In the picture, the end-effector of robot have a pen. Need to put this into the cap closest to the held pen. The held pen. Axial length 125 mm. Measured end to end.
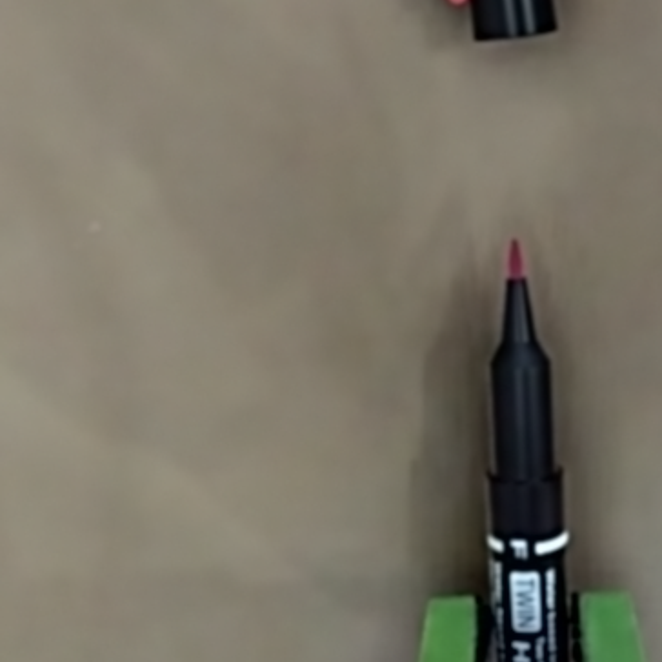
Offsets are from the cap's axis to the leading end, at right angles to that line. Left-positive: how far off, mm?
3.7 mm

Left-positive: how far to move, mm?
-3.7 mm

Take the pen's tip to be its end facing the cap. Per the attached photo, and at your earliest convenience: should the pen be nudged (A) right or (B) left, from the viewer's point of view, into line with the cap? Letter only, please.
A

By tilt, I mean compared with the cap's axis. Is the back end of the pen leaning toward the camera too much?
Yes

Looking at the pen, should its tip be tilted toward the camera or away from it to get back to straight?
toward

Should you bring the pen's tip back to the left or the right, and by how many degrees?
The left, 5°
